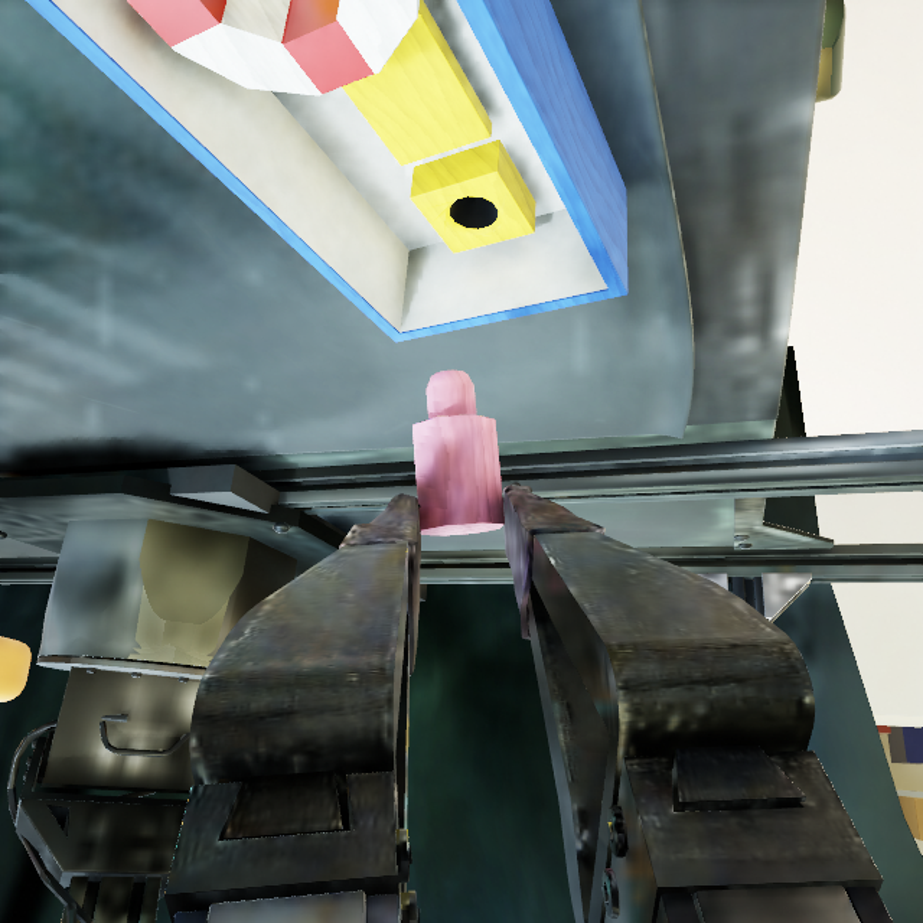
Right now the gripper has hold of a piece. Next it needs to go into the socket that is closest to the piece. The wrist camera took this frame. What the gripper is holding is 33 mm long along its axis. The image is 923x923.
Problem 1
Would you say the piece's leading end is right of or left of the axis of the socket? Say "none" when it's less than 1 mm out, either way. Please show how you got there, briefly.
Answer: Leading end at (449, 375), socket at (473, 216)
Gap along the axis ≈ 41.6 mm
Pushed straight in, it lands at (462, 216)
Its miss has a component of 11.5 px left
Scale that way ≈ 4.3 px/mm
Offset = 11.5 / 4.3 = 2.7 mm
So: left
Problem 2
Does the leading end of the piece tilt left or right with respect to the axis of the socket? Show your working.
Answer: Leading end at (449, 375)
30 mm back along its center line: (460, 515)
If it were straight, that would be at (437, 510)
The difference has a component of 23.3 px right
At about 4.97 px/mm, that's 23.3 / 4.97 = 4.7 mm
Its back end leans asin(4.7 / 30) = 9° that way, so its leading end points left
So: left
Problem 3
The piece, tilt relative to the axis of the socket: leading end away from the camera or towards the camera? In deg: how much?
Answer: 9° towards
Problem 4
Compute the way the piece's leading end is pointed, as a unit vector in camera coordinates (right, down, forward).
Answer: [-0.08, -0.98, 0.21]
